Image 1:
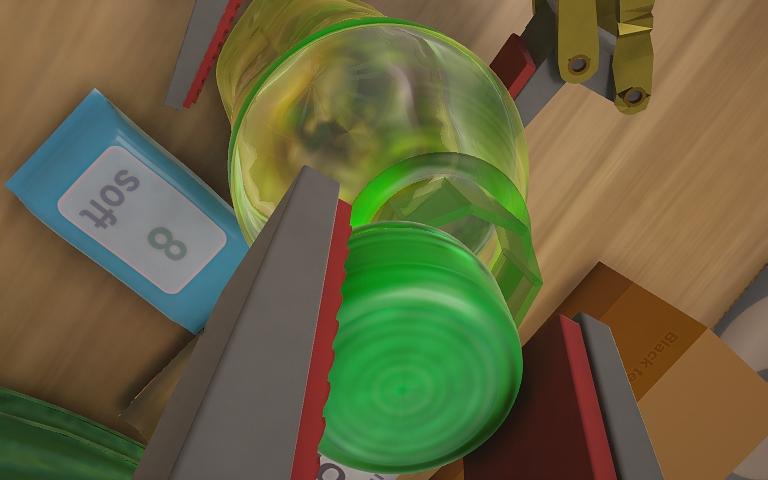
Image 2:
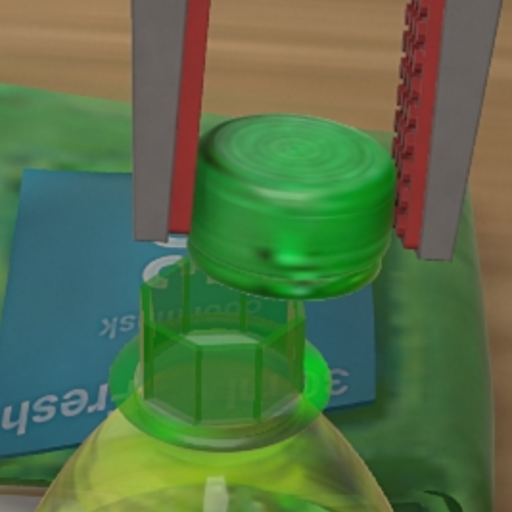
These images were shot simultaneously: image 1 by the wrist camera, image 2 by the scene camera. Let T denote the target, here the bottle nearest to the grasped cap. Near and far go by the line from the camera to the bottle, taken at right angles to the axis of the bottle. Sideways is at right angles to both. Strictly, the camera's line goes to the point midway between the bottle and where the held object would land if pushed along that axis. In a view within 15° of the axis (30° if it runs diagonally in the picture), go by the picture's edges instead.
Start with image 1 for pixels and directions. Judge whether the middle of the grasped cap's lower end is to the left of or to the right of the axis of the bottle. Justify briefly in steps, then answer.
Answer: Leading end at (390, 312), bottle at (462, 286)
Gap along the axis ≈ 3.0 mm
Pushed straight on, it lands at (386, 303)
Its miss has a component of 74.3 px to the left
Scale that way ≈ 7.05 px/mm
Offset = 74.3 / 7.05 = 10.5 mm
Answer: Left
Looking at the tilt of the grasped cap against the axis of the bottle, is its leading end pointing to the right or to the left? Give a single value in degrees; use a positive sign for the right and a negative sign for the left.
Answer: 9
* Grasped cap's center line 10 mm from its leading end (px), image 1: (397, 354)
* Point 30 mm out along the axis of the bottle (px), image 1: (548, 401)
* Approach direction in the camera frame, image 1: [-0.20, -0.35, 0.91]
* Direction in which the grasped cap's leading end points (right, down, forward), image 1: [-0.07, -0.44, 0.89]
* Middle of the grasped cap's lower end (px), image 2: (283, 256)
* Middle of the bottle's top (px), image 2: (222, 301)
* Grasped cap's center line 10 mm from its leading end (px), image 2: (290, 194)
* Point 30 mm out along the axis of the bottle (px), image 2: (227, 123)
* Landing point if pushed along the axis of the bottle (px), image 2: (283, 273)
